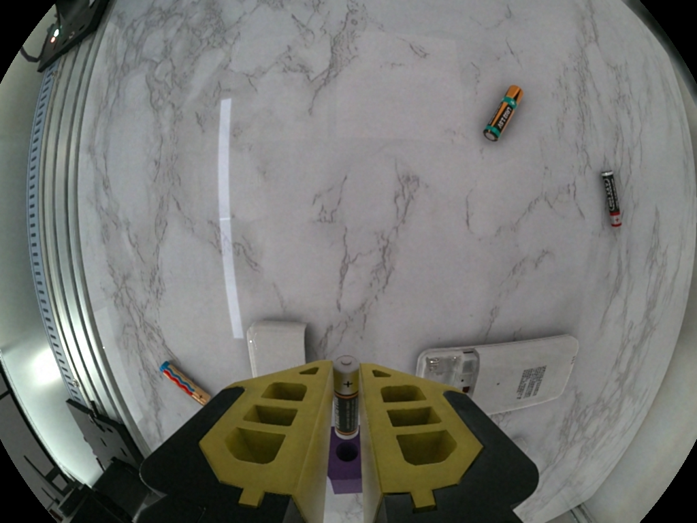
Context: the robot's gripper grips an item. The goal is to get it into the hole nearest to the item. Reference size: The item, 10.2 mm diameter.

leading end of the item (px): (346, 430)
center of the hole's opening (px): (347, 451)
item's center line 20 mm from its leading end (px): (346, 404)
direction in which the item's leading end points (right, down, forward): [0.00, 0.93, 0.36]
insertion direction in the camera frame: [0.00, 0.85, 0.52]
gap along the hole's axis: 0.021 m
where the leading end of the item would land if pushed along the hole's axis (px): (346, 445)

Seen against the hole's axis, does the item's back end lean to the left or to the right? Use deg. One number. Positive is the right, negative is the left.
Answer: 0

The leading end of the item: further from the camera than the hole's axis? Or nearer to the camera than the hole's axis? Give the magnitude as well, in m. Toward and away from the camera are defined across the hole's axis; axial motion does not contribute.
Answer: further, 0.003 m

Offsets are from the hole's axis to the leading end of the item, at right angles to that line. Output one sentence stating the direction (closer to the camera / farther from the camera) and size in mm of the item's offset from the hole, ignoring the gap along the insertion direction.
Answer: The item is 3 mm farther from the camera.

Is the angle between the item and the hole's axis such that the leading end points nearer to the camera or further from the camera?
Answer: nearer

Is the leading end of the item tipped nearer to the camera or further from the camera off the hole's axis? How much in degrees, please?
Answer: nearer, 11°

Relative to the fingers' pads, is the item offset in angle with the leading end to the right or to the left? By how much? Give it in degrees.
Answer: 0°
